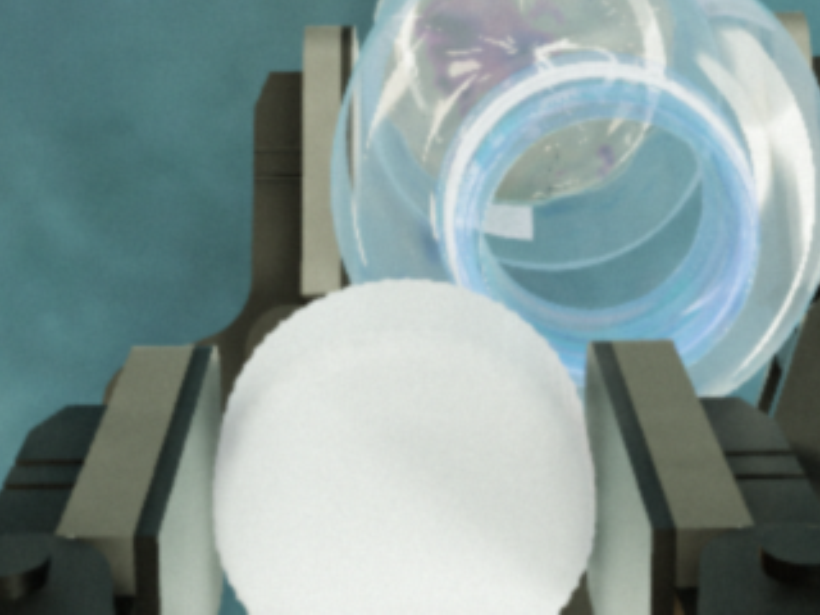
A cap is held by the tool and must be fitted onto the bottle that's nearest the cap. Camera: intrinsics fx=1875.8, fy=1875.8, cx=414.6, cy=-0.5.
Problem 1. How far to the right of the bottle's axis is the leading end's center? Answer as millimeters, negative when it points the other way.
-19.1

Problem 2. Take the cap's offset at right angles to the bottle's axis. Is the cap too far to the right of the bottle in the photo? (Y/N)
N

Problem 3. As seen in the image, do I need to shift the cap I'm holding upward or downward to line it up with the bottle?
upward

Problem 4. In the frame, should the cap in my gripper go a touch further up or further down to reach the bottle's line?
up

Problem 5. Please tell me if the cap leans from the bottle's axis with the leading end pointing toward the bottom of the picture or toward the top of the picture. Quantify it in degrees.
8° up

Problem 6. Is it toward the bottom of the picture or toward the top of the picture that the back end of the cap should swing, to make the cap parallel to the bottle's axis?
Up

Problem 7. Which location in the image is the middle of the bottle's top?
(611, 245)

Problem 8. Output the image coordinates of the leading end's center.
(404, 451)

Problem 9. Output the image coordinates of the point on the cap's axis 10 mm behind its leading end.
(404, 506)

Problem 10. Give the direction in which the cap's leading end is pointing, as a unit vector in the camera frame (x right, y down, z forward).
[0.00, -0.21, 0.98]

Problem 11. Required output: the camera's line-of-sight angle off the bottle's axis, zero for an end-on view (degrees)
13

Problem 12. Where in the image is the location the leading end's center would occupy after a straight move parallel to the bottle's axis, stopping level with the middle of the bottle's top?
(407, 397)
